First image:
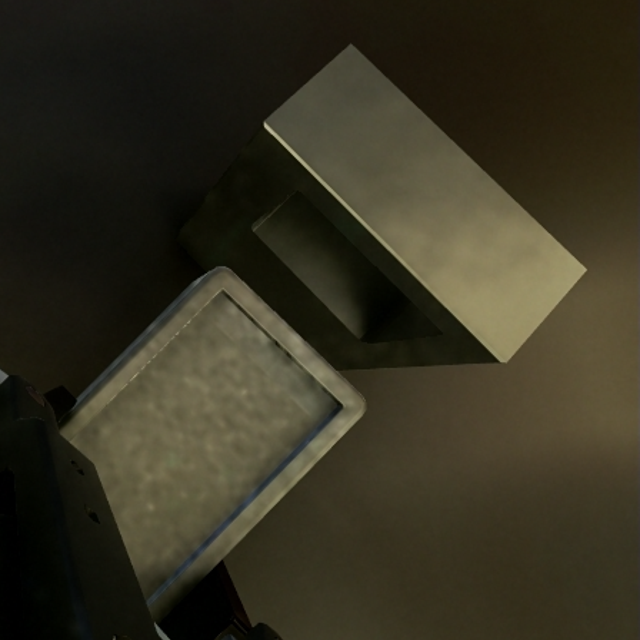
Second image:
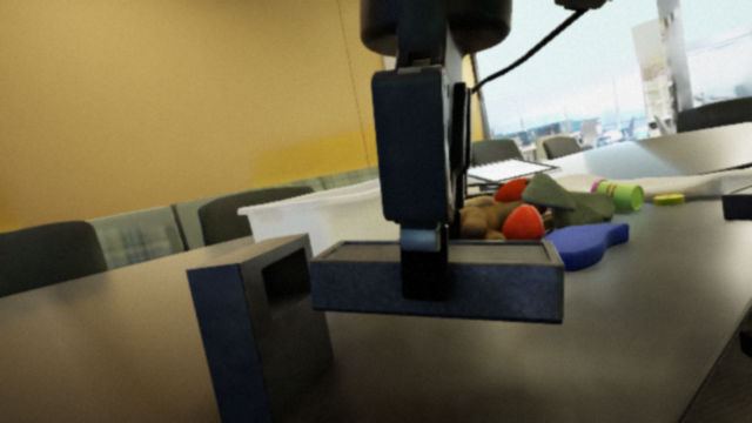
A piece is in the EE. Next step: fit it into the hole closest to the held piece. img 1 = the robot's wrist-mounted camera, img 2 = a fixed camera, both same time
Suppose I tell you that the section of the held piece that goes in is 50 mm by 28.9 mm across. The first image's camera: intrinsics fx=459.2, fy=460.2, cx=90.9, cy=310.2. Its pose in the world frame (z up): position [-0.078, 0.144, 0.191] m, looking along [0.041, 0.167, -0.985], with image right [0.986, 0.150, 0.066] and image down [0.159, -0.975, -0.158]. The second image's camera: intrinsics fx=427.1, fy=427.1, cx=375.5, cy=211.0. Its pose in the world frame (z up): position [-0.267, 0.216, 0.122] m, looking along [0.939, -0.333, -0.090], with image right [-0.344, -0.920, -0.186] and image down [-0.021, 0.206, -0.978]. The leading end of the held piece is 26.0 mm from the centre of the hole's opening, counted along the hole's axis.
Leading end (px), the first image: (276,331)
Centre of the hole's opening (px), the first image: (334,273)
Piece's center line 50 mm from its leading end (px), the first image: (146,462)
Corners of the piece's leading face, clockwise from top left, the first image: (201,276), (224,260), (373,403), (318,389)
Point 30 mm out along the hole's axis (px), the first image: (263,344)
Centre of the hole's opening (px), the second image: (289,280)
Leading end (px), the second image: (326,272)
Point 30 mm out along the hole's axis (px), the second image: (333,276)
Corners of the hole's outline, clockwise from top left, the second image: (260,268), (304,246), (313,291), (272,321)
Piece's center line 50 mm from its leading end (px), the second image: (410,274)
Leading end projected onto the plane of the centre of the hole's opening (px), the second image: (287,276)
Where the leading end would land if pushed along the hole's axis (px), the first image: (337,269)
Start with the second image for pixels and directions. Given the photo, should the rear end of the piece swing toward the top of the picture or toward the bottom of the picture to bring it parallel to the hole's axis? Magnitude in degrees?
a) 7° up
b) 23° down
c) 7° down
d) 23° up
a
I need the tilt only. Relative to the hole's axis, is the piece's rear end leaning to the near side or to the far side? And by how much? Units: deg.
Far side, 4°
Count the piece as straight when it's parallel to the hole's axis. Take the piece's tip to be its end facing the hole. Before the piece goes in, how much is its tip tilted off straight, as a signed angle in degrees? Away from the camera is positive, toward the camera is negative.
-4°
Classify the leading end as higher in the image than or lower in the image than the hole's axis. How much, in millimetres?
Higher, 2 mm
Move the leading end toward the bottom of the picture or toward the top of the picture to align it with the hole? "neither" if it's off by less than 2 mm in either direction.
Down
